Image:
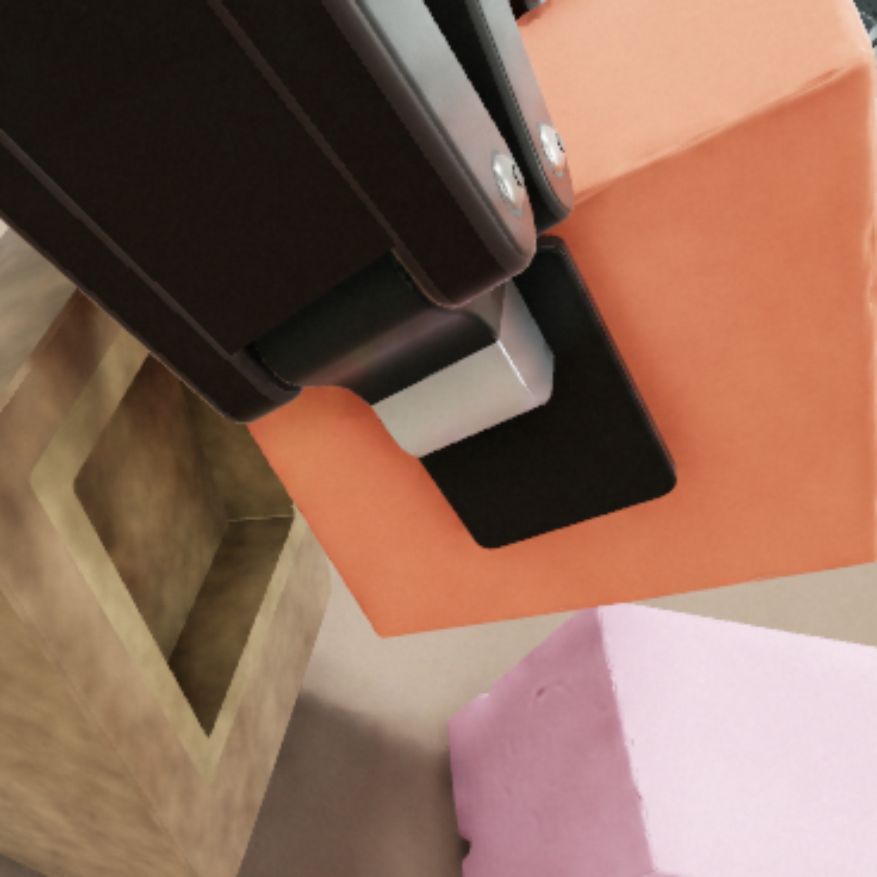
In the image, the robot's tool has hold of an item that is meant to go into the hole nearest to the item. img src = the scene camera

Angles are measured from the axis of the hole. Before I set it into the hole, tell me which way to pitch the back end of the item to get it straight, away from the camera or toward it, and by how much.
Away from the camera by 4°
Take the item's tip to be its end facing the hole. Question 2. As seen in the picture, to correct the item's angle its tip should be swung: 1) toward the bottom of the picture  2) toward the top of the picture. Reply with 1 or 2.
2
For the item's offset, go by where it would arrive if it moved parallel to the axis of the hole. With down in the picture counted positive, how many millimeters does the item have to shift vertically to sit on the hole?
14.1 mm
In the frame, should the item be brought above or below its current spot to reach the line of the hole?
Below
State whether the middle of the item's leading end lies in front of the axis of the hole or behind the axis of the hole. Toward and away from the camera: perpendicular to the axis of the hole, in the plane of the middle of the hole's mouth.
behind
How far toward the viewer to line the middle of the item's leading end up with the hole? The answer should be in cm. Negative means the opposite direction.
1.18
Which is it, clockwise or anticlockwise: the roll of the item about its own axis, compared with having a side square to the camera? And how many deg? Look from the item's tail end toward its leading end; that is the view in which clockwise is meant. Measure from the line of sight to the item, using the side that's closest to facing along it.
30° anticlockwise
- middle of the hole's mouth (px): (211, 504)
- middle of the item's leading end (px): (336, 406)
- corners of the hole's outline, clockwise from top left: (216, 237), (295, 516), (206, 746), (71, 484)
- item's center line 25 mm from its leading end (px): (500, 342)
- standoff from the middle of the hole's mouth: 1.90 cm
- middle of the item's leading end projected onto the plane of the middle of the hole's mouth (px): (233, 423)
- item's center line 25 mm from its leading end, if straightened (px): (504, 377)
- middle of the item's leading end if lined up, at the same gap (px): (316, 494)
